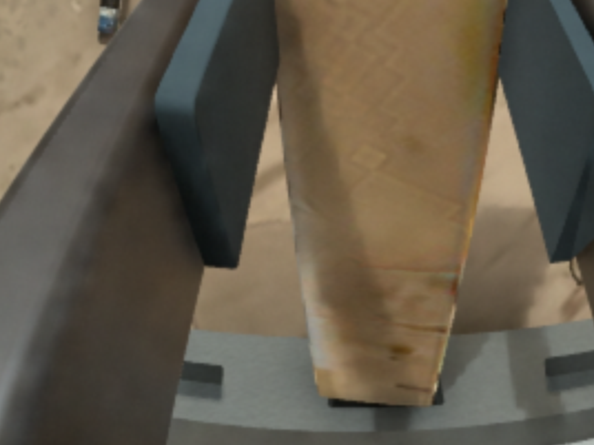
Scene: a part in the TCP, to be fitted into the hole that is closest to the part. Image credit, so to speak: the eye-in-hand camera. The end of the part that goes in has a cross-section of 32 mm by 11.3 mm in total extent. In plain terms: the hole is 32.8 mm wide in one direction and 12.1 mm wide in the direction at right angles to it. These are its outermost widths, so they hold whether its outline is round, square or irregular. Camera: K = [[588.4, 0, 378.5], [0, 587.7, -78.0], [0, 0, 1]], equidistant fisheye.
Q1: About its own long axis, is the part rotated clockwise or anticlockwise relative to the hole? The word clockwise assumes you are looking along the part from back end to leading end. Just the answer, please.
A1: Clockwise
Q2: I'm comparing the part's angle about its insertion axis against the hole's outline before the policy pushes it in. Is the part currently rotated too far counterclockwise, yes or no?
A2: No.
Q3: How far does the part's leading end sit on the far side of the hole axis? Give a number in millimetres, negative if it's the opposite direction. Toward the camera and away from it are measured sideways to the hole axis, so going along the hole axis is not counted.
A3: 0.2
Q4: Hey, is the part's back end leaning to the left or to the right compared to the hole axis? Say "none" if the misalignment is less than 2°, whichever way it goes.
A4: none
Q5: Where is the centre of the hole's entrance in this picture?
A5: [385, 389]
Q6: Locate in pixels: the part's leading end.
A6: [376, 386]
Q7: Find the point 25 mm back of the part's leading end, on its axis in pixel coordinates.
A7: [377, 353]
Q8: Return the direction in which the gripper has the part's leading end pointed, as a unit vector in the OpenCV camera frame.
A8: [-0.01, 0.92, 0.40]
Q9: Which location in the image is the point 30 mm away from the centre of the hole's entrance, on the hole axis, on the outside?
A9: [388, 350]
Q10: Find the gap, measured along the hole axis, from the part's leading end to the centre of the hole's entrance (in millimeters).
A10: 1.4
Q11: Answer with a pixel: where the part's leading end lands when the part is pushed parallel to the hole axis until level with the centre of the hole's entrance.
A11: [376, 388]
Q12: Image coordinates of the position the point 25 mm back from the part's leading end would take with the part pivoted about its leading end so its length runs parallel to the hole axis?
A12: [378, 354]
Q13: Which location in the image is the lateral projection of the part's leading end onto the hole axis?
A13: [385, 387]
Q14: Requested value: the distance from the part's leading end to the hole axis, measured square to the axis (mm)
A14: 2.6
